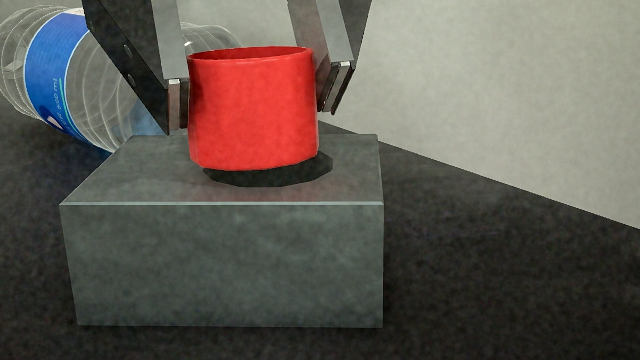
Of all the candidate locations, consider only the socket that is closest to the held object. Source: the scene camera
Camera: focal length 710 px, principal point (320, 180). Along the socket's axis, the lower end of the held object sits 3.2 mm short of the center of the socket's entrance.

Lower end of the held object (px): (255, 155)
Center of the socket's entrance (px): (269, 164)
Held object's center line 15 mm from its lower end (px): (251, 102)
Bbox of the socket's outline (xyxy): [202, 145, 333, 187]
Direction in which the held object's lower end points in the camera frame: [0.05, 0.96, 0.29]
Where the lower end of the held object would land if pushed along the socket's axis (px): (256, 166)
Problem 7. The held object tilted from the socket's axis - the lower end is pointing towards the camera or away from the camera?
Towards
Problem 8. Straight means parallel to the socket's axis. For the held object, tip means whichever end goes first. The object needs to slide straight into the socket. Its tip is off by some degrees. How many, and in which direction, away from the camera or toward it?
3.6 degrees, toward the camera.
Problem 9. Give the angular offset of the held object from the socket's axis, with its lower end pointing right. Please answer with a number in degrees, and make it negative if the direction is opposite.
1.5
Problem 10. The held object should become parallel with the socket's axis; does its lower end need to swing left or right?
Left
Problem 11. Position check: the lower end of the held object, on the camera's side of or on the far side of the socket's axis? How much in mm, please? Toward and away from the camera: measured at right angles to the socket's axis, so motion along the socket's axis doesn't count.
1 mm to the camera's side
